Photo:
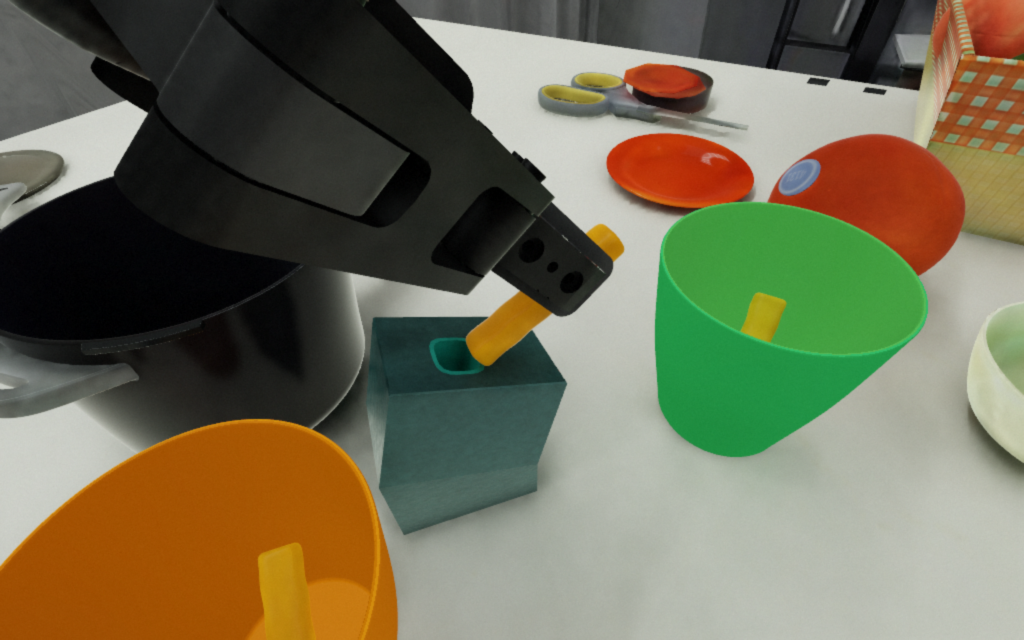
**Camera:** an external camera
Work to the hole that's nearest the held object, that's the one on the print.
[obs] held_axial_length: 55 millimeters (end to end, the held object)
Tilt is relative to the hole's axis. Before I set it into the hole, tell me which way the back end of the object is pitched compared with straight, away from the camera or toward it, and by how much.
Away from the camera by 17°
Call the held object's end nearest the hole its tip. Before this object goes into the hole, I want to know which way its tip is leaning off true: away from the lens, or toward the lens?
Toward the lens
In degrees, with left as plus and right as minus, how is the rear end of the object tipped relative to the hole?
-36°
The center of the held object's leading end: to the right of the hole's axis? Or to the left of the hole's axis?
right
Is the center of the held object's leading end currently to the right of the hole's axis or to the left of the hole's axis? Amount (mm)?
5.4 mm right
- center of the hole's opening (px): (456, 355)
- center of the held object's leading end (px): (474, 353)
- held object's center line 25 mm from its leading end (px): (536, 301)
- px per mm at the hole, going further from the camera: 1.9
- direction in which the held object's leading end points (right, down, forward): [-0.76, 0.64, 0.14]
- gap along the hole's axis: 2.5 mm
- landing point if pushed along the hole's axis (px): (473, 359)
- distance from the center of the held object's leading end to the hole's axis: 5.4 mm
